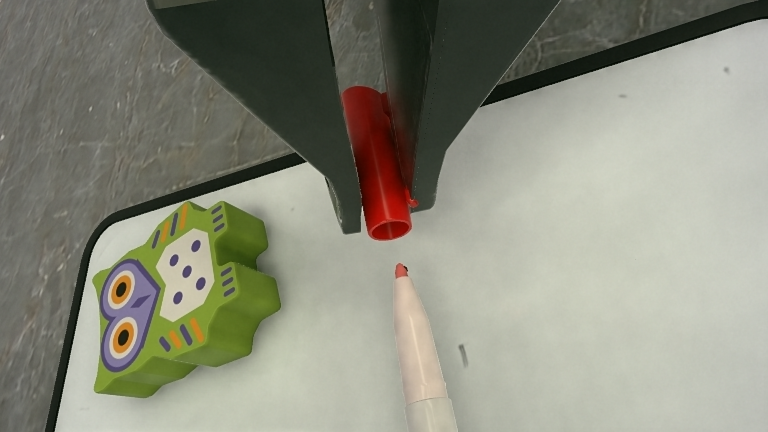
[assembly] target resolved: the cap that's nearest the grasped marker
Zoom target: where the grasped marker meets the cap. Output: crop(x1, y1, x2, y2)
crop(310, 180, 500, 370)
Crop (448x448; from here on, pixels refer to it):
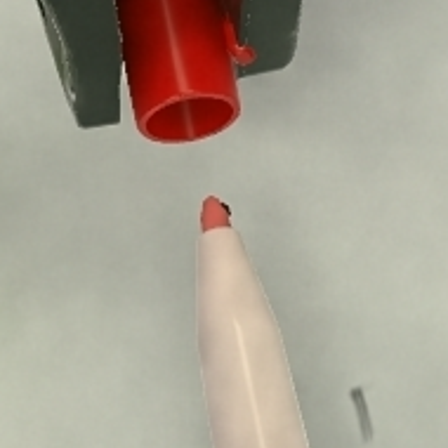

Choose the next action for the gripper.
Move the grasped marker 6.7 mm to the near side. Then guide it straight in.
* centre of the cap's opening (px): (189, 119)
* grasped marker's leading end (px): (211, 197)
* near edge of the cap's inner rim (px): (185, 99)
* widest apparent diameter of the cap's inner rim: 90 px
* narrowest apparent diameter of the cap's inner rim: 40 px
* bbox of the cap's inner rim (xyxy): [145, 97, 233, 139]
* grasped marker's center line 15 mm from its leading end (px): (239, 338)
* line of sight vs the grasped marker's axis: 66°
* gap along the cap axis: 5.7 mm
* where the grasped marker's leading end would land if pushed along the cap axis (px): (200, 146)
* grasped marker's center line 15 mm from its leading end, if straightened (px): (241, 339)
